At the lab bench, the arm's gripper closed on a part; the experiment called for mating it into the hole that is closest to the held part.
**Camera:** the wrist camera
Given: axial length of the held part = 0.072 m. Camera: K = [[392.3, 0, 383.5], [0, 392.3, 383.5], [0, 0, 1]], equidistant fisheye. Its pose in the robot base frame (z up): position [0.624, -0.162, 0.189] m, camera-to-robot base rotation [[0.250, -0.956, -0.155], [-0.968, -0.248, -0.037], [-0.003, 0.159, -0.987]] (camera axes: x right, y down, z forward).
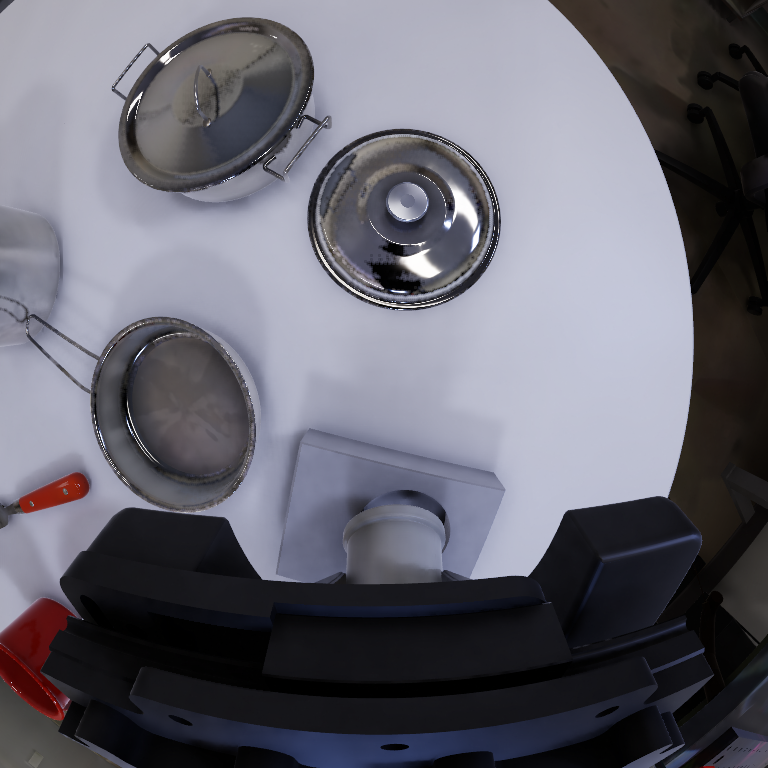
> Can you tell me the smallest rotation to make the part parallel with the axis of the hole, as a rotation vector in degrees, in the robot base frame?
[-7, 24, 0]
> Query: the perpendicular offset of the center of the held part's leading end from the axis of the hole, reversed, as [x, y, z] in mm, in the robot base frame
[-6.2, -6.1, 0.0]
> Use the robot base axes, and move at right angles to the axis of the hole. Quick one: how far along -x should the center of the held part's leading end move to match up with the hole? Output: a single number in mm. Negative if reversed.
6
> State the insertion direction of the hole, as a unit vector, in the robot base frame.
[0.00, 0.00, -1.00]
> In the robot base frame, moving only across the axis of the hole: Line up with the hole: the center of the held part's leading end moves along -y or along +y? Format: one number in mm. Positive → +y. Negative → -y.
-6
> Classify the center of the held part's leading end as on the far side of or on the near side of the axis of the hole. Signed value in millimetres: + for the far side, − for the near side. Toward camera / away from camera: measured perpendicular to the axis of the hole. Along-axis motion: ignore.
-8
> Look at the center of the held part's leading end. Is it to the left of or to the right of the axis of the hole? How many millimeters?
Left, 4 mm
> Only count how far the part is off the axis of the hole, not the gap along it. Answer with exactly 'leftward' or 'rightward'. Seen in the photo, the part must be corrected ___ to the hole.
rightward
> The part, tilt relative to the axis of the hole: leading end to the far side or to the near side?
Near side
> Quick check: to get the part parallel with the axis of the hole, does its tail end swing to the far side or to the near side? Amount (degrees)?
Near side, 25°
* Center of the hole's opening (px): (402, 534)
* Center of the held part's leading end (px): (393, 534)
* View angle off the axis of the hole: 31°
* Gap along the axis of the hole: 12 mm
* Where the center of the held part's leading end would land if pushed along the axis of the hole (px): (393, 521)
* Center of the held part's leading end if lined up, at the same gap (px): (403, 548)
